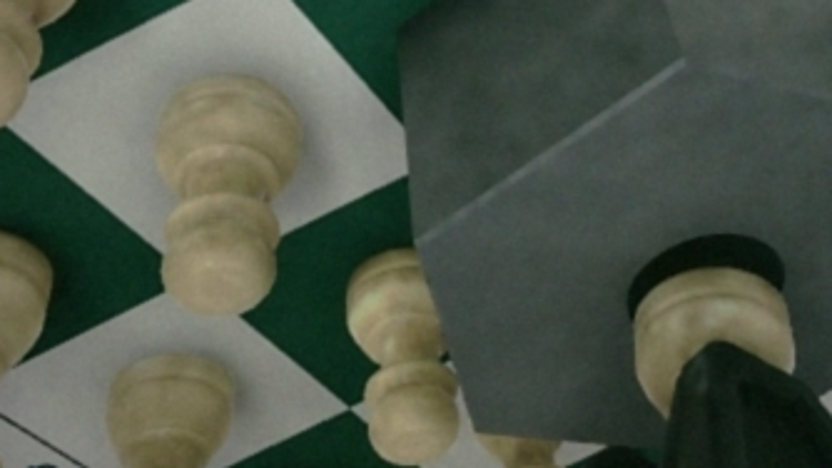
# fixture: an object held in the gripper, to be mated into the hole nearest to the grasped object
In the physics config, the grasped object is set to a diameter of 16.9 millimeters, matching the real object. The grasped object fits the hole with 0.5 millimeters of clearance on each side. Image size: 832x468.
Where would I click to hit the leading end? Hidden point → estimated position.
[711, 321]
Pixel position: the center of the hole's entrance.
[706, 291]
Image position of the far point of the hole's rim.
[721, 338]
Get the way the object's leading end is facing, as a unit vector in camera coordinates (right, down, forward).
[-0.05, -0.57, 0.82]
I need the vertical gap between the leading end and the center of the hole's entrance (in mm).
2.2 mm
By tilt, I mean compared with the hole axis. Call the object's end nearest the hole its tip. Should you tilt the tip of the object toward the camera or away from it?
toward
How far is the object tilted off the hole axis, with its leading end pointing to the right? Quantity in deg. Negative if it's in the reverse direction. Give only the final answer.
+8.1
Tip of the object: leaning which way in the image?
Right
